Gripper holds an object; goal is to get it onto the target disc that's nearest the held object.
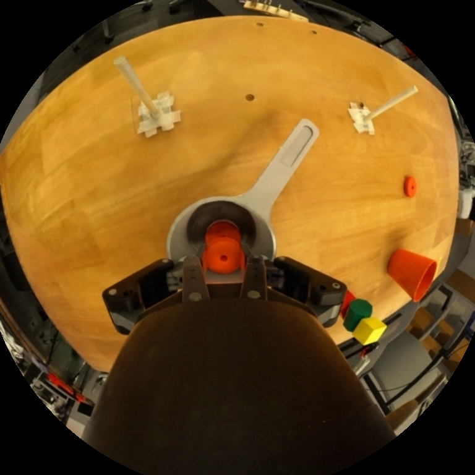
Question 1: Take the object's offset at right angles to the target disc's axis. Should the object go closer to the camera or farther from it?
Closer
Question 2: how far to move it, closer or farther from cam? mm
closer, 12 mm
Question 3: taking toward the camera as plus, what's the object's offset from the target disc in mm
-12 mm
